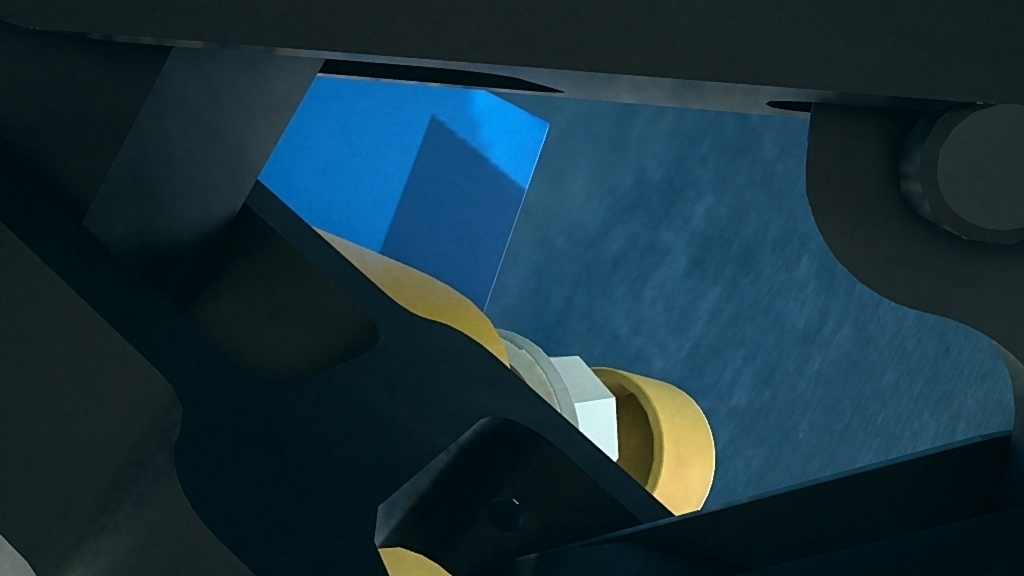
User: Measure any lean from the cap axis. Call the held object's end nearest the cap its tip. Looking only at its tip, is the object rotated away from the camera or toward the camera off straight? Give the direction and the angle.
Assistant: Away from the camera, 3°

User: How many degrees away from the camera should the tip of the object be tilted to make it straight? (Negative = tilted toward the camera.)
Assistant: -3°

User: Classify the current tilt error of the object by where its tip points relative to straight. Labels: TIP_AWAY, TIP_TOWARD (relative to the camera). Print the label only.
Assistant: TIP_AWAY

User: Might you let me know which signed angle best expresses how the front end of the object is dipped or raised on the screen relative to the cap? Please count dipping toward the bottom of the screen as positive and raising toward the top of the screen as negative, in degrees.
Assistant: -12°

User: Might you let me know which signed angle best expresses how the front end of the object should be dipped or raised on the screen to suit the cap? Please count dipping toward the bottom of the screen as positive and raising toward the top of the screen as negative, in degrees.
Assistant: +12°

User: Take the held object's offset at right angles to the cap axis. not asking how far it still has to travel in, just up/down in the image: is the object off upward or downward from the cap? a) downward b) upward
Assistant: b

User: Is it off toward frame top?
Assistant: Yes

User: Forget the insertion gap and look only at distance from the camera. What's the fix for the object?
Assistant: Move it away from the camera.
